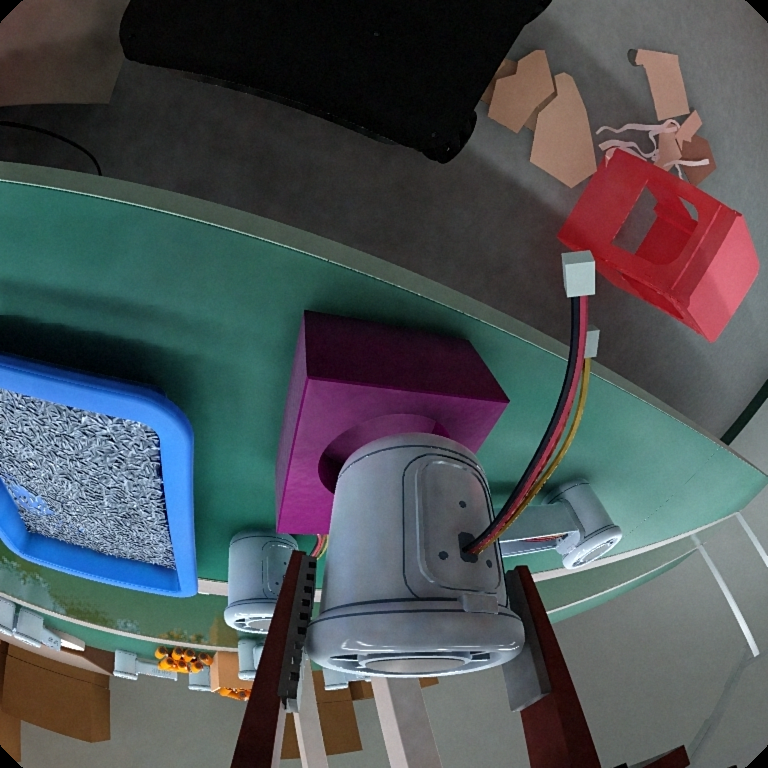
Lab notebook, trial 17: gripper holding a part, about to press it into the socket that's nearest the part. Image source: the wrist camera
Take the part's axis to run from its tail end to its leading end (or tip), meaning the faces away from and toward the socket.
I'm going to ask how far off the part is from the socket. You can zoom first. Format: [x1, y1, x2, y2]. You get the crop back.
[170, 330, 590, 750]
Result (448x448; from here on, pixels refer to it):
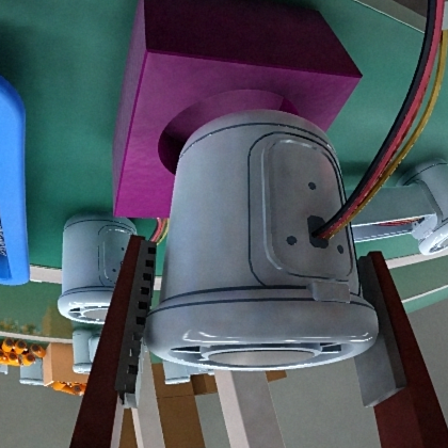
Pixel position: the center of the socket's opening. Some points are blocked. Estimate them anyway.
(231, 143)
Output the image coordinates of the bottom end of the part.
(257, 158)
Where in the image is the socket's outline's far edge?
(243, 179)
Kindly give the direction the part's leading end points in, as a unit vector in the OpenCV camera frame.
[0.03, -0.60, 0.80]
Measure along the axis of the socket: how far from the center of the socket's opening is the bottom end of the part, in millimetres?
12.6 mm
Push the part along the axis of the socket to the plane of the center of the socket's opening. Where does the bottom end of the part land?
(248, 129)
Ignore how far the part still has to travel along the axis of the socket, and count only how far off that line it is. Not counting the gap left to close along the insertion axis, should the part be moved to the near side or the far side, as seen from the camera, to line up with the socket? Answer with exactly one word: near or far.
far
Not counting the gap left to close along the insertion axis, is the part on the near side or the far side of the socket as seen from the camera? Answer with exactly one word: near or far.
near
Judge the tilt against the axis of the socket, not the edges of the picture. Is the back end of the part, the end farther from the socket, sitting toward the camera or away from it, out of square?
Toward the camera
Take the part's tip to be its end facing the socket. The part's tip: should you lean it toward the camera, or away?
toward
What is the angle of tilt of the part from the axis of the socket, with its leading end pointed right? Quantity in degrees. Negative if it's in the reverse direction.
12
